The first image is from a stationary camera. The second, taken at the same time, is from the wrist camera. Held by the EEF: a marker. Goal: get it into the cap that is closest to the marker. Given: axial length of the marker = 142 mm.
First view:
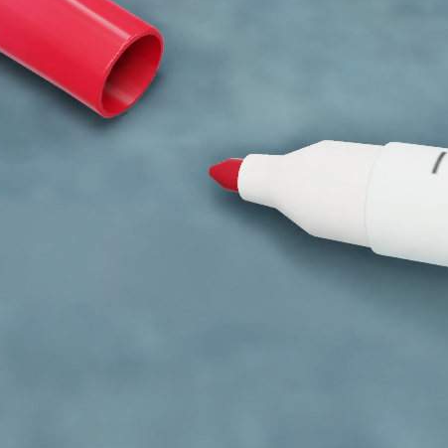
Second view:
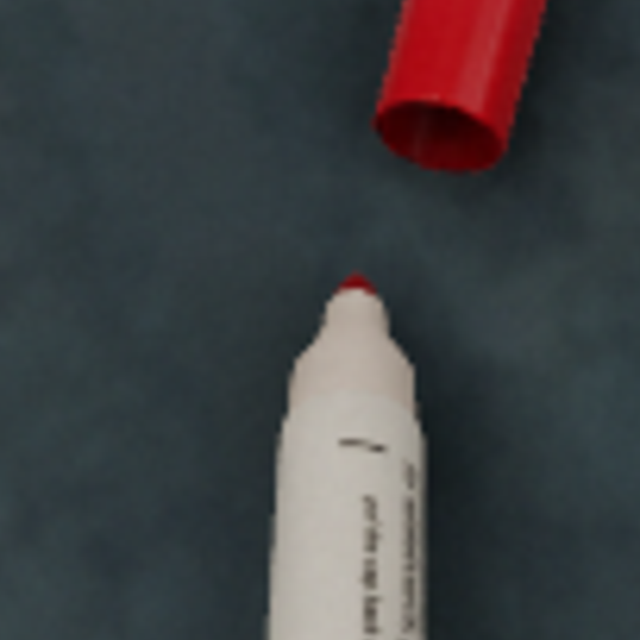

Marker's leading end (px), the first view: (211, 171)
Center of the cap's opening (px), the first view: (131, 74)
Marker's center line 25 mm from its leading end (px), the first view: (377, 196)
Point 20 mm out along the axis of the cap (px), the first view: (240, 143)
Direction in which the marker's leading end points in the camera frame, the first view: [-0.89, -0.08, 0.45]
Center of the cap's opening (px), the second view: (438, 137)
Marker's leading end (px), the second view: (356, 278)
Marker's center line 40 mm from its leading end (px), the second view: (348, 539)
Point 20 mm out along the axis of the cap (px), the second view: (399, 285)
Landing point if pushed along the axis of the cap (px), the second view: (394, 139)
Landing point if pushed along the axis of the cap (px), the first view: (109, 104)
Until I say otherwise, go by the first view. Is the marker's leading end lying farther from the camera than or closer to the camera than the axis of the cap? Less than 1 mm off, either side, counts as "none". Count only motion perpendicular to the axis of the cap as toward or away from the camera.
none
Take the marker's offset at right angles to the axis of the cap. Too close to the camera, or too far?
Too close.
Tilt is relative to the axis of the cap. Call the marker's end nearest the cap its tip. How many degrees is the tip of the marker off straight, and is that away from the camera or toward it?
13°, away from the camera
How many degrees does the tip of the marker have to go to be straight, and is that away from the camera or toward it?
13°, toward the camera
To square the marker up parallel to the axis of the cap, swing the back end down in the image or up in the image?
Down
